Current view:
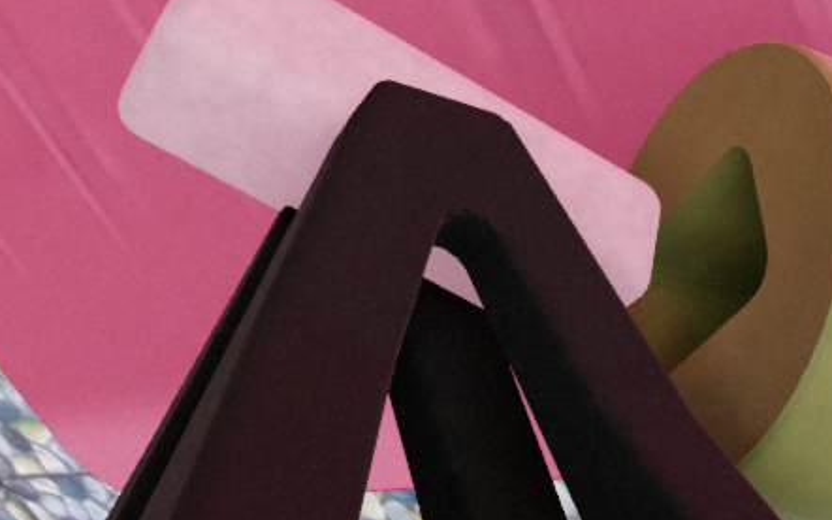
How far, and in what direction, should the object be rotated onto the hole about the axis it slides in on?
4.0 degrees counterclockwise
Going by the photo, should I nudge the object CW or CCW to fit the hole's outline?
Nudge it 4.0° CCW.
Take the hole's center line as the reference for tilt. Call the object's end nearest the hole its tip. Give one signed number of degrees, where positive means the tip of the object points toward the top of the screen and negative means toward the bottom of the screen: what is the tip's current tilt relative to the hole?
-12.2
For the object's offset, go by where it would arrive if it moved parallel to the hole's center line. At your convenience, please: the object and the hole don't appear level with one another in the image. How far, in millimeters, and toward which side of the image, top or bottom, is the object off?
Toward the bottom, 4.1 mm
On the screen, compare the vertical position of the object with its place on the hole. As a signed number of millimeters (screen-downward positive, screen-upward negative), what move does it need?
-4.1 mm
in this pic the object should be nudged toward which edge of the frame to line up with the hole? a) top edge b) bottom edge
a
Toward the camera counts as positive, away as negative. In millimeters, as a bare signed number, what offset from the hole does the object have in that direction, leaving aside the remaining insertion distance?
3.8
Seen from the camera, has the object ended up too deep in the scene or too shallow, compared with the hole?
Too shallow
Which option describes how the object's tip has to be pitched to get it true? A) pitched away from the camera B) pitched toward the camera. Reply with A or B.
A
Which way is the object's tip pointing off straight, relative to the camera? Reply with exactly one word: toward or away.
toward
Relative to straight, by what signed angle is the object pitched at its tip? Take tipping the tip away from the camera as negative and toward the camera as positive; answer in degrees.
+3.2°
